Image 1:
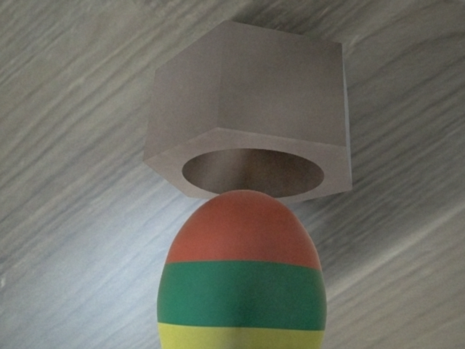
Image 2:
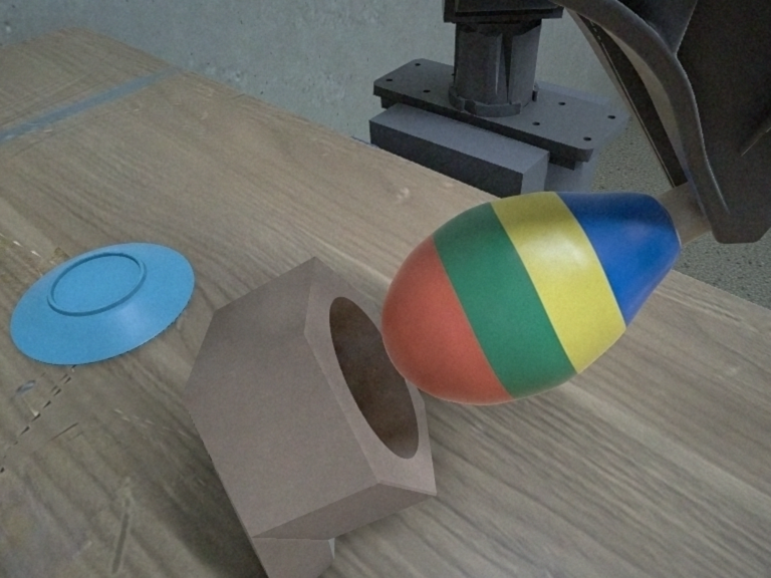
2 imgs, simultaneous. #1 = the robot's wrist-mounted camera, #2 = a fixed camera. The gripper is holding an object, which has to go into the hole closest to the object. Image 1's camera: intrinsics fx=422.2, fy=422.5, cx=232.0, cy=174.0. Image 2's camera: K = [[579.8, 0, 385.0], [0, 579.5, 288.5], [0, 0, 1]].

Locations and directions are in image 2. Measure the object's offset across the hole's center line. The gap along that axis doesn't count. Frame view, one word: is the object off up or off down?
up

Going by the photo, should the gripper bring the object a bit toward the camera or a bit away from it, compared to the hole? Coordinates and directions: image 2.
A bit away from the camera, 8.1 mm.

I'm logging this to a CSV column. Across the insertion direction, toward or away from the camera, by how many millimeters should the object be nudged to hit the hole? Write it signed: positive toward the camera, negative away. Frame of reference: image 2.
-8.1

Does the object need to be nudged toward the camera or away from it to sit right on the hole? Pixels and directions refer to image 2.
Away from it
